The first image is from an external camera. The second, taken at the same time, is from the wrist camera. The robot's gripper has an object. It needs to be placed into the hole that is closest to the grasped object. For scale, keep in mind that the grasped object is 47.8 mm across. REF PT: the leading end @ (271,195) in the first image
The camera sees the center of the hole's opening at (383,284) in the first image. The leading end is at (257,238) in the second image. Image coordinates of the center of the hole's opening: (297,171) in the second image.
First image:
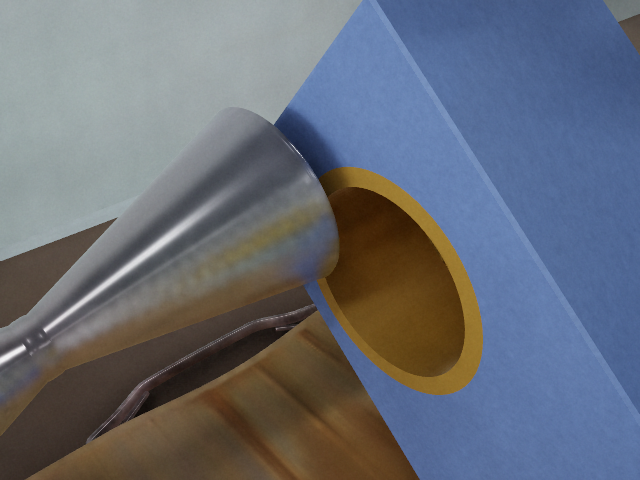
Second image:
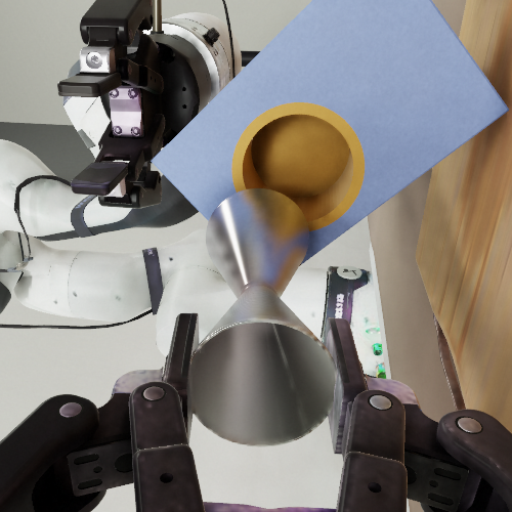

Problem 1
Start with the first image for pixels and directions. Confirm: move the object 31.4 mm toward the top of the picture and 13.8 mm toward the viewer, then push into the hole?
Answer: No. That move goes the wrong way. Swing the object's tail end 6° toward the top of the picture, pivoting on its leading end. Shift the object 31.4 mm toward the bottom of the picture and 13.8 mm toward the viewer. Then push it straight in.
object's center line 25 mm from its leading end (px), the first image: (189,249)
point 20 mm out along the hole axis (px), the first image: (317,324)
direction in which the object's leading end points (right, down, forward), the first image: [0.72, -0.52, 0.46]
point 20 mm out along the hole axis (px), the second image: (295,184)
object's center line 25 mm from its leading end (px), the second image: (257,259)
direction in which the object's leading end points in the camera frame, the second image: [0.04, -0.44, 0.90]
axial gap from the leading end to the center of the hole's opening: 7.5 mm
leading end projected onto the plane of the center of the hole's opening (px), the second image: (258,232)
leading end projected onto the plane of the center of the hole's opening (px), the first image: (295,184)
